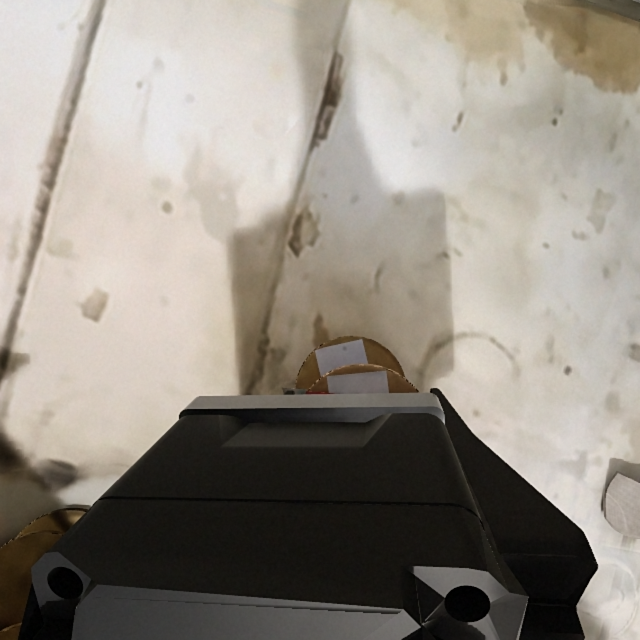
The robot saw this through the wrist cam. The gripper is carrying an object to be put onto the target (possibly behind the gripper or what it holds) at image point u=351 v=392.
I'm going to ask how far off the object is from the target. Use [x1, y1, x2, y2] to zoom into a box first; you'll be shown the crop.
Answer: [240, 300, 480, 540]
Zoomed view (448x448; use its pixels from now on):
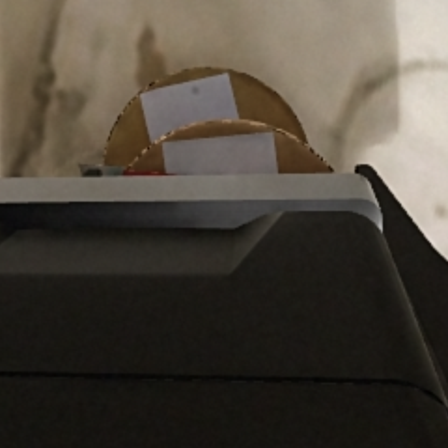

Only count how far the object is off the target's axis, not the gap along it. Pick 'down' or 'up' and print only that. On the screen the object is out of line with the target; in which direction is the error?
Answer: down

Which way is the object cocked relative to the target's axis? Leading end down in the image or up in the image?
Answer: Up

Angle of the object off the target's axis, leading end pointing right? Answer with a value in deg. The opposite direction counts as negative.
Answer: 12.8

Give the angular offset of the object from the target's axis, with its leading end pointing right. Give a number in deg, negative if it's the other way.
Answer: 12.8

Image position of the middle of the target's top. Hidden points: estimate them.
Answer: [208, 173]

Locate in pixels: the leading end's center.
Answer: [230, 242]

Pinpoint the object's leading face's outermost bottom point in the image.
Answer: [230, 362]

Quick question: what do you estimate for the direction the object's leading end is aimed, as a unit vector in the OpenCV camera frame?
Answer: [0.13, -0.12, 0.98]

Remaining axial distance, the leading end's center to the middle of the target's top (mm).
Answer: Hard to tell from nearly end-on: roughly 27 to 49 mm. A side view would settle it.

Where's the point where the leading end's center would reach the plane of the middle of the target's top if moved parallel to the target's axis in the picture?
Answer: [206, 210]
